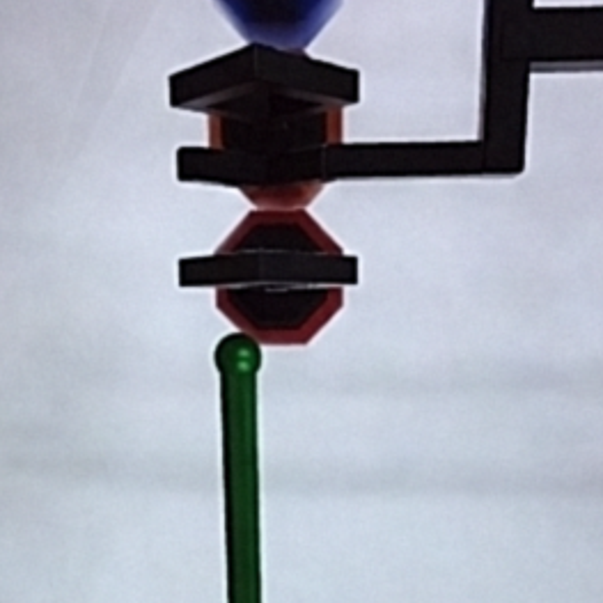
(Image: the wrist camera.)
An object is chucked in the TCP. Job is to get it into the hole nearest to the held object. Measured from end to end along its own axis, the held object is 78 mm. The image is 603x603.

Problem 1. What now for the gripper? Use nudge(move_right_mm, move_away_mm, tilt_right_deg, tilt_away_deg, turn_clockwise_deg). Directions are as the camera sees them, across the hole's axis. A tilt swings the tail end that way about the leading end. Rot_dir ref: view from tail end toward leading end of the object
nudge(3.5, -2.0, 0, 0, 0)

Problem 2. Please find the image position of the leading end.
(237, 332)

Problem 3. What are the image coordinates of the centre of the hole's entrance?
(264, 105)

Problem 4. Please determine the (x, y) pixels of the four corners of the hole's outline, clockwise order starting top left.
(204, 106), (259, 89), (324, 103), (268, 118)

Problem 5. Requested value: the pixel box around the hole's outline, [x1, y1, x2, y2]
[204, 89, 324, 118]

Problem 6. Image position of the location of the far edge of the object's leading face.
(237, 331)

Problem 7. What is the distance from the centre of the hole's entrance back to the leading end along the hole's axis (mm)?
22

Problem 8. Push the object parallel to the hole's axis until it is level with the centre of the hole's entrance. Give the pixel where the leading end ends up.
(230, 109)
